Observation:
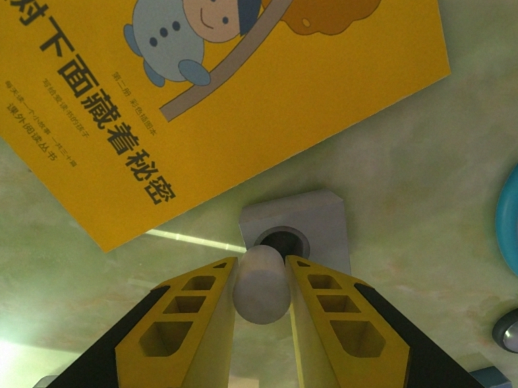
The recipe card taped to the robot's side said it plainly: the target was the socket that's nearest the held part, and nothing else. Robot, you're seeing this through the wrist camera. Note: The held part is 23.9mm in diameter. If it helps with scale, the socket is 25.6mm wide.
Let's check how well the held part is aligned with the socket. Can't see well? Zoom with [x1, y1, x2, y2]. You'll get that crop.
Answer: [190, 210, 320, 340]
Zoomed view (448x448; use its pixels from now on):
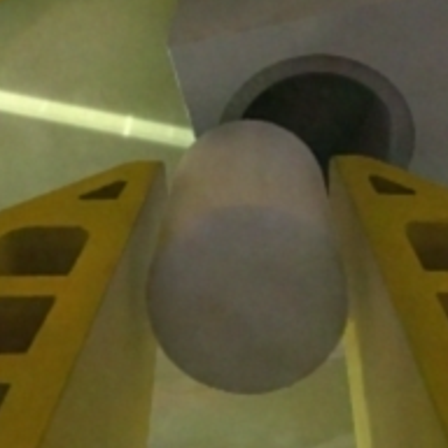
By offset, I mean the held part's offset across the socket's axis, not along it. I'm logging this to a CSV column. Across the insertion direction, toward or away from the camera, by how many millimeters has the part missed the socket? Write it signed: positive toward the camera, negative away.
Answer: -5.8
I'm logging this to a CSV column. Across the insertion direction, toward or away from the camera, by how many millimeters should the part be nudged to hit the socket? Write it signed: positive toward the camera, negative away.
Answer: 5.8
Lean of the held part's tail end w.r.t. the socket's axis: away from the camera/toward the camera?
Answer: toward
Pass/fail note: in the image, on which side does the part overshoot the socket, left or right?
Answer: Left
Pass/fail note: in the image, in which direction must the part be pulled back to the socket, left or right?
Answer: Right
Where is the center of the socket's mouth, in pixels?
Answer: (315, 143)
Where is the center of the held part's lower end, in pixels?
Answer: (248, 194)
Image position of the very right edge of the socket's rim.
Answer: (396, 136)
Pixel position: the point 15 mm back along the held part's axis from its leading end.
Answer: (247, 248)
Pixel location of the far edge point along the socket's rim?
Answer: (321, 209)
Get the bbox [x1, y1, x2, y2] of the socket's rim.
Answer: [235, 71, 396, 210]
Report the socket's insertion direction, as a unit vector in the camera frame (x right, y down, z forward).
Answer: [0.00, -0.28, 0.96]
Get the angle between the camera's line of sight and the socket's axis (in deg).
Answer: 35°
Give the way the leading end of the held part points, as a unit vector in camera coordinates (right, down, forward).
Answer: [0.02, -0.07, 1.00]
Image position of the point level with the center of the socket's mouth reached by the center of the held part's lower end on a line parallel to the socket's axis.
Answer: (247, 180)
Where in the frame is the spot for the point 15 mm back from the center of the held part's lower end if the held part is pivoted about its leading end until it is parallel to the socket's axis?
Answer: (249, 270)
